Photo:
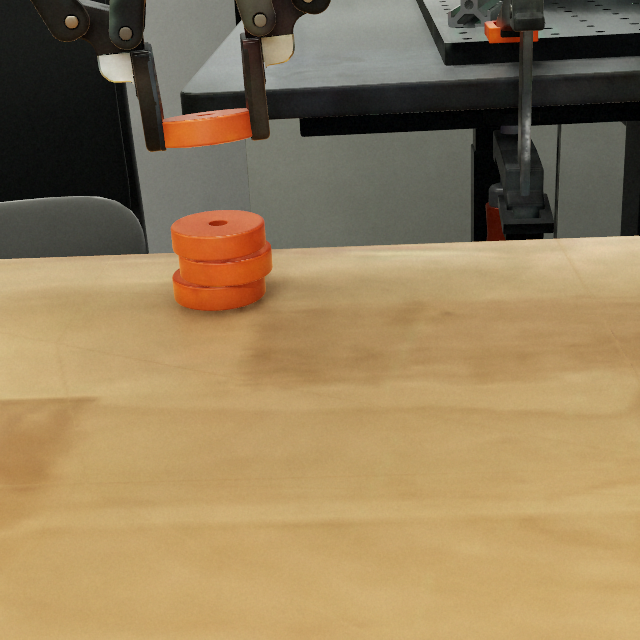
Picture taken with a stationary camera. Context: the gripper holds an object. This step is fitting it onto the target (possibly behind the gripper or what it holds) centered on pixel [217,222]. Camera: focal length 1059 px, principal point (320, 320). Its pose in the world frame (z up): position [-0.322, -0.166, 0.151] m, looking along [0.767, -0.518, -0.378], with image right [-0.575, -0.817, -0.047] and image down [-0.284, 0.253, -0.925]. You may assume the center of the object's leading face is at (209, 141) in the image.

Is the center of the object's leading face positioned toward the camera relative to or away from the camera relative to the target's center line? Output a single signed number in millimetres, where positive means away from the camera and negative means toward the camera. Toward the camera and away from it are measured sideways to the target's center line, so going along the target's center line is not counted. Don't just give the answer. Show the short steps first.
Lower end at (209, 141), target at (217, 222)
Gap along the axis ≈ 32.2 mm
Pushed straight on, it lands at (216, 222)
Its miss has a component of 0.3 px away from the camera
Scale that way ≈ 0.73 px/mm
Offset = 0.3 / 0.73 = 0.4 mm
Final answer: 0.4
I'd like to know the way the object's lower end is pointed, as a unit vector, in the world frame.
[-0.14, 0.01, -0.99]
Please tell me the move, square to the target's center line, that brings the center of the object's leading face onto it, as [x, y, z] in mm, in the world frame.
[-0.5, -0.2, 0.0]
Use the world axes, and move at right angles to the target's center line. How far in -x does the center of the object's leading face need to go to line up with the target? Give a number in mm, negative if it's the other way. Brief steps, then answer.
Move right ≈ 0.4 mm, along [-0.48, -0.88, 0.00]
Move away from the camera ≈ -0.4 mm, along [0.88, -0.48, 0.00]
x: 0.4 × -0.48 + -0.4 × 0.88 = -0.5 mm
Final answer: 0.5
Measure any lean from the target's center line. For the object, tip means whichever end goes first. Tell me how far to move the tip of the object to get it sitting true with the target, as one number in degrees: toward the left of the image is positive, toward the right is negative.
3°
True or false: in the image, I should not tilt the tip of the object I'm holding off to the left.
False
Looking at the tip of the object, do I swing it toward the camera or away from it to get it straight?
Away
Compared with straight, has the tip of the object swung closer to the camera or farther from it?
closer
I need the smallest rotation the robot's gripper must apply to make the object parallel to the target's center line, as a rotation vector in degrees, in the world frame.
[0, -8, 0]
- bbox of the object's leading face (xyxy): [161, 134, 257, 149]
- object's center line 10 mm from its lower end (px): (205, 115)
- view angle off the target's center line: 73°
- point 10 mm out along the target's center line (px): (215, 198)
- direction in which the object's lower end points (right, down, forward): [0.12, 0.96, 0.26]
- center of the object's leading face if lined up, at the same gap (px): (210, 141)
